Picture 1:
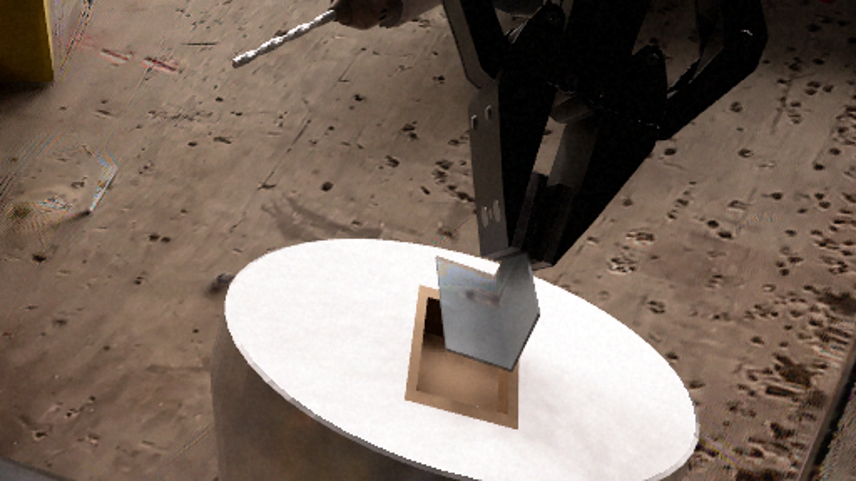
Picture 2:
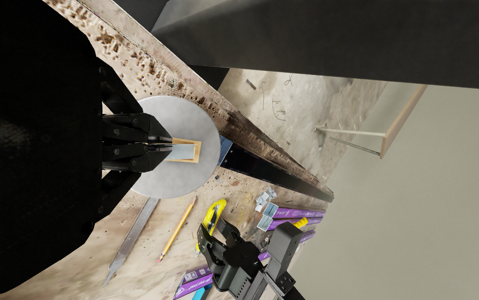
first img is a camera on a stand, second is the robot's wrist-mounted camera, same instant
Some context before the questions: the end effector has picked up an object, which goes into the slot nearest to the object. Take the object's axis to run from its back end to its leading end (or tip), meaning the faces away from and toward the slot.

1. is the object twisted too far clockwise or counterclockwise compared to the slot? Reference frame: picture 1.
counterclockwise
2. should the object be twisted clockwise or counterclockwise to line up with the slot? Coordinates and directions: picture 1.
clockwise
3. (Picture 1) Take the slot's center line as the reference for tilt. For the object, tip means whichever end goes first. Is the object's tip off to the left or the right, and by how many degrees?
The left, 7°
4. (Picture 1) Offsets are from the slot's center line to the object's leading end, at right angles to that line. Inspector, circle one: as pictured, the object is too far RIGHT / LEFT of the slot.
Left
